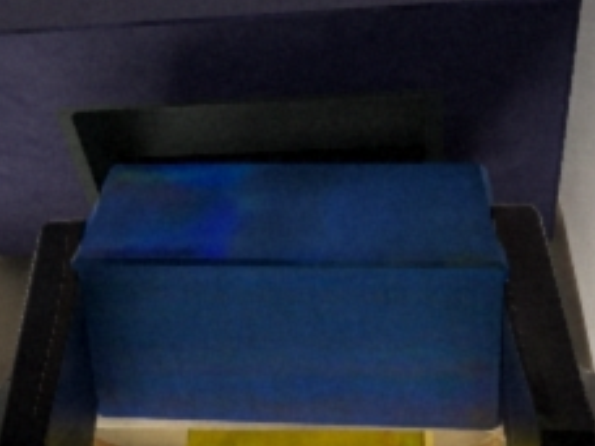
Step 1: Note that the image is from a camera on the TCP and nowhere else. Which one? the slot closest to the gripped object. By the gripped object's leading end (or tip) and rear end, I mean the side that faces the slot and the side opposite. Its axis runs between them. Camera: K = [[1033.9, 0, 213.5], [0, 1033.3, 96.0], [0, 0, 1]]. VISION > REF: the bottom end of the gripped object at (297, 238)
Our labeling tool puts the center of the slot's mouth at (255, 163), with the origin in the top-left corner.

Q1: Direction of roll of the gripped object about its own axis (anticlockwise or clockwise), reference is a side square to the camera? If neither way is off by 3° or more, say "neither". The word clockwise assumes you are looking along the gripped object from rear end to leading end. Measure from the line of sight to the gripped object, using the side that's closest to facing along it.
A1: Anticlockwise
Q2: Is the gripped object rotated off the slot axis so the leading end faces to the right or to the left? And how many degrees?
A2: 3° right
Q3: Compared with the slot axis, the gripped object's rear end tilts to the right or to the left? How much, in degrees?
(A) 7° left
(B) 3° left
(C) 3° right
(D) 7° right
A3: B
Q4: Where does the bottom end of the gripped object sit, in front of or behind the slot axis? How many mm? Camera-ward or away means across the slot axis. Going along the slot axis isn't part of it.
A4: 0.0 mm
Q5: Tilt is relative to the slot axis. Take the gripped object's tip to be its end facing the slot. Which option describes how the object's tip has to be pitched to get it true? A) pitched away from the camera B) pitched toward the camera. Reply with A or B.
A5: B
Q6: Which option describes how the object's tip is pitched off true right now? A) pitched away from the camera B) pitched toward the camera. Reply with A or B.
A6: A
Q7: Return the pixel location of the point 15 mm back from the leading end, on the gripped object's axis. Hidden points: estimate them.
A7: (292, 293)
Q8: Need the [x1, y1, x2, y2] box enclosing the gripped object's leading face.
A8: [110, 160, 487, 313]
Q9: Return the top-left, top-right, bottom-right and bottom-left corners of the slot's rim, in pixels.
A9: (69, 111), (429, 94), (430, 212), (107, 222)
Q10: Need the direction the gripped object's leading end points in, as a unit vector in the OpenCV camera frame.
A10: [0.13, -0.43, 0.89]
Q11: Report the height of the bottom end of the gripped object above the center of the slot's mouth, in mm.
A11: 16.1
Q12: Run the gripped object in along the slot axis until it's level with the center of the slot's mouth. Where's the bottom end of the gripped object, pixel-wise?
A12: (300, 165)
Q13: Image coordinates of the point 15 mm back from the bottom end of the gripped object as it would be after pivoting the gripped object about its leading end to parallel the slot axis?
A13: (295, 316)
